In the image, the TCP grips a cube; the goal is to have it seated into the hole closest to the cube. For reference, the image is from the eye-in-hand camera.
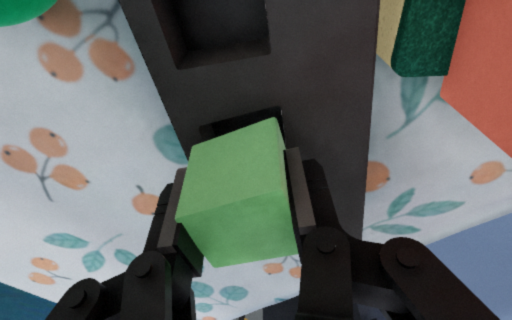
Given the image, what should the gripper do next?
Tilt the cube's tail end 2° nearer to the camera, pivoting on its leading end. Roll it 6° clockwise, as seen from its tail end. Shift the cube 0.0018 m further from the camera. Then slide it straight in.
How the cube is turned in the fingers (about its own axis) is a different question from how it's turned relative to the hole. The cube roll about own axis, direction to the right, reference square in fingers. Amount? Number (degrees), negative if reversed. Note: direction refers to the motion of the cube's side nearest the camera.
-5
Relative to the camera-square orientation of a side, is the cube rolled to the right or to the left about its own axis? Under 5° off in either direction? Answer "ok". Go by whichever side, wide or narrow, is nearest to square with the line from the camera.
left
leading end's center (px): x=245, y=161
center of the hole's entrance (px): x=246, y=147
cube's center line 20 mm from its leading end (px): x=244, y=194
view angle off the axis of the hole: 36°
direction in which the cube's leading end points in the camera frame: [-0.02, -0.66, 0.75]
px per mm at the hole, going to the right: 2.1
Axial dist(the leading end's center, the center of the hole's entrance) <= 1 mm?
no
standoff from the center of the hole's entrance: 0.0124 m
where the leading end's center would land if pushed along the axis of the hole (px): x=245, y=144
